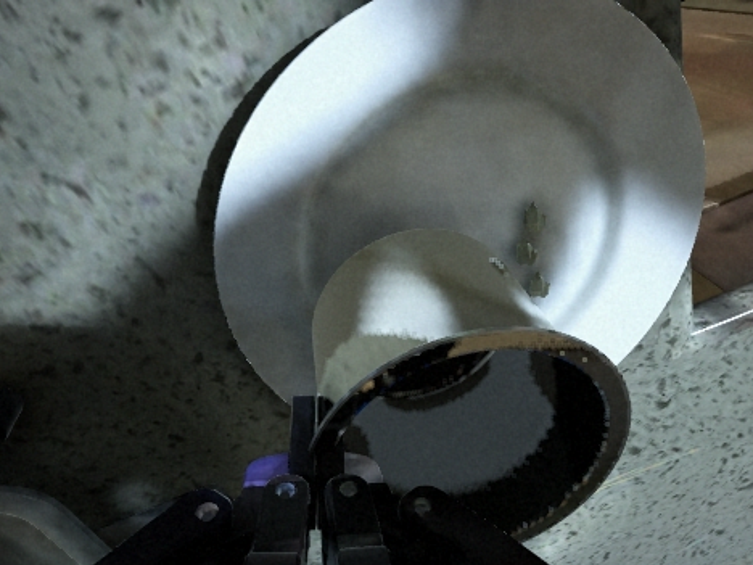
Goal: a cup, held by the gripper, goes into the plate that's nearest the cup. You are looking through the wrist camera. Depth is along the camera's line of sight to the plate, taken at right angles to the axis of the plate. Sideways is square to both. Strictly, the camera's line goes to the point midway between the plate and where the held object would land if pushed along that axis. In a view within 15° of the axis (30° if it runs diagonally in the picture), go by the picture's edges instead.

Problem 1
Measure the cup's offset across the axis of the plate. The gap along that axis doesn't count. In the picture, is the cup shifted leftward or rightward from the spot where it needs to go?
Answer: It's shifted leftward.
